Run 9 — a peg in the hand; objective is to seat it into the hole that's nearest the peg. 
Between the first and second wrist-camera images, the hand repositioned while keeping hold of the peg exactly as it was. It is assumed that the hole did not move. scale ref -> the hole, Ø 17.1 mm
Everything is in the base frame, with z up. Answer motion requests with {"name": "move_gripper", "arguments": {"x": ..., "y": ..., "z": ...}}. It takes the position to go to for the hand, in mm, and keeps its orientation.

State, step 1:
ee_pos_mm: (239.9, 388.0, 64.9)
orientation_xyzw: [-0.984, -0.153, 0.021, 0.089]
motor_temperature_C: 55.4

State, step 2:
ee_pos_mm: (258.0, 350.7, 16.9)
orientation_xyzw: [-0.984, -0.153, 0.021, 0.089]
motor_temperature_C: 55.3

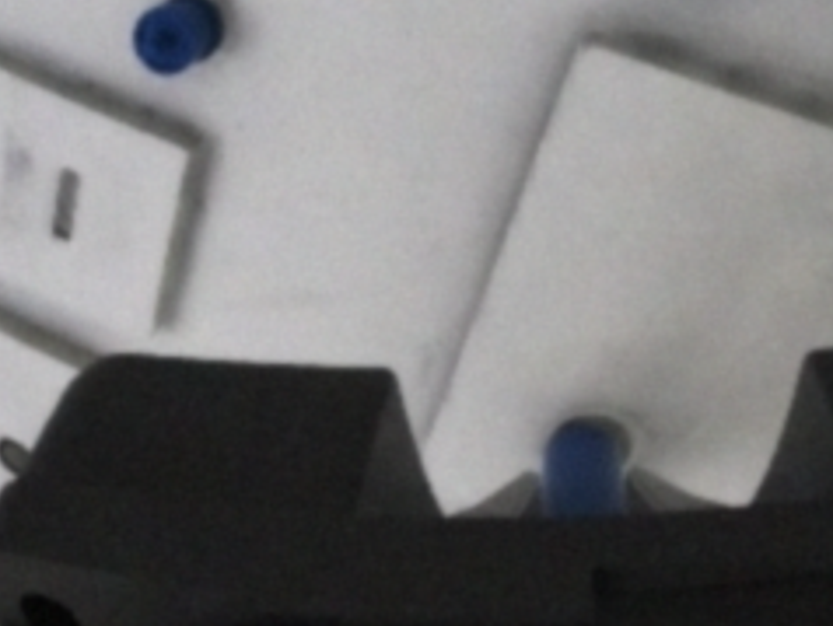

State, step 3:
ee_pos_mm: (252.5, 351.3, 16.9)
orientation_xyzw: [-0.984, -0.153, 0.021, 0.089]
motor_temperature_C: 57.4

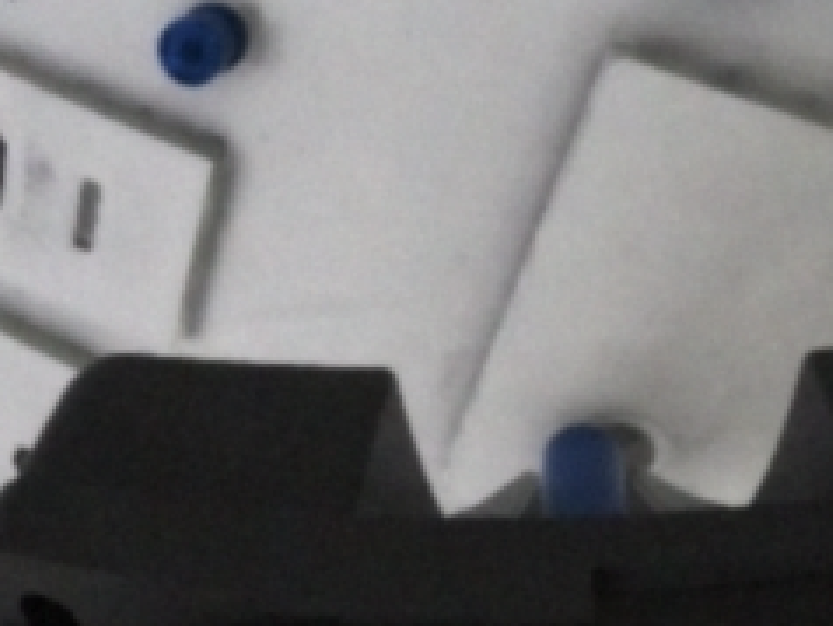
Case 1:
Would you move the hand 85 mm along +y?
{"name": "move_gripper", "arguments": {"x": 252.5, "y": 436.3, "z": 16.9}}
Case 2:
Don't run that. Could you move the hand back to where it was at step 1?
{"name": "move_gripper", "arguments": {"x": 239.9, "y": 388.0, "z": 64.9}}
